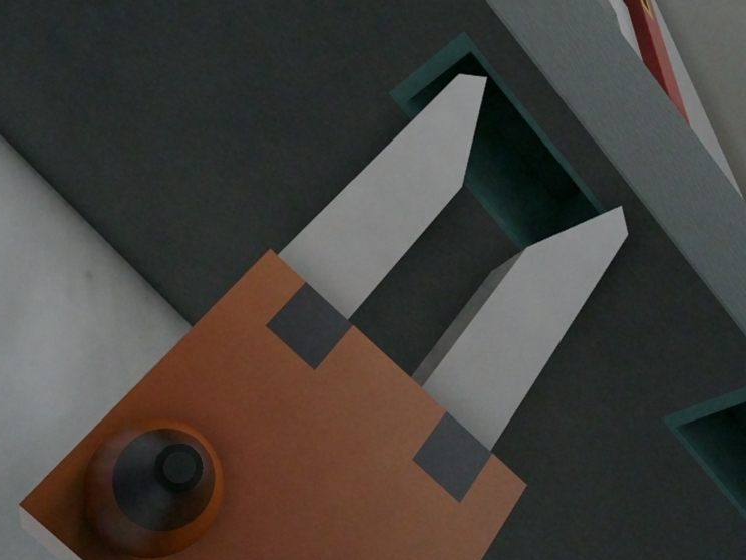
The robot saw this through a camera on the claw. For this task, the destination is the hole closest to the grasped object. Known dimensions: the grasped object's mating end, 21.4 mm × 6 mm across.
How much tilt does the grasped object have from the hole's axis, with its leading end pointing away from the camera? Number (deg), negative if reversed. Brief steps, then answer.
Leading end at [536, 157]
30 mm back along its center line: [351, 386]
If it were straight, that would be at [461, 350]
The difference has a component of 98.1 px further from the camera
At about 10.18 px/mm, that's 98.1 / 10.18 = 9.6 mm
Its tail end leans asin(9.6 / 30) = 19° that way, so its leading end points nearer to the camera
Answer: -19

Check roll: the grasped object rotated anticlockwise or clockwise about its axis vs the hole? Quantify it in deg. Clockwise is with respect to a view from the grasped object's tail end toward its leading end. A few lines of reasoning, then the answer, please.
Across its leading end, its midline runs from [459, 84] to [612, 229]
Matched to the hole, that would run from [470, 74] to [598, 235]
So it's rolled about 11° anticlockwise
Answer: 11 degrees anticlockwise

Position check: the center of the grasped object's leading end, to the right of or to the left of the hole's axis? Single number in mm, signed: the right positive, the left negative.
2.4

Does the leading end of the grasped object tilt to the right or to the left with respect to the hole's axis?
right

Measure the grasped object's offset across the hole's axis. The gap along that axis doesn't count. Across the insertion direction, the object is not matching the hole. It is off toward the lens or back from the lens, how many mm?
Toward the lens, 7.9 mm.

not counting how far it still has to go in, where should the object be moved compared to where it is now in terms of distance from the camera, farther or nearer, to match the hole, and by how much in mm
farther, 7.9 mm

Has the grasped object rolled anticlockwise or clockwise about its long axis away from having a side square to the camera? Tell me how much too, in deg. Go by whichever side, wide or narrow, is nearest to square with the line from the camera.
8 degrees clockwise

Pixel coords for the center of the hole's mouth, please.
[507, 165]

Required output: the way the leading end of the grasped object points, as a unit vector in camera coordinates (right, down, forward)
[0.58, -0.66, 0.48]

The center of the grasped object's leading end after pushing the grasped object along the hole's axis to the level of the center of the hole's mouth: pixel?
[554, 110]

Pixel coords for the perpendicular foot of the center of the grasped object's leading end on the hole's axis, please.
[485, 215]
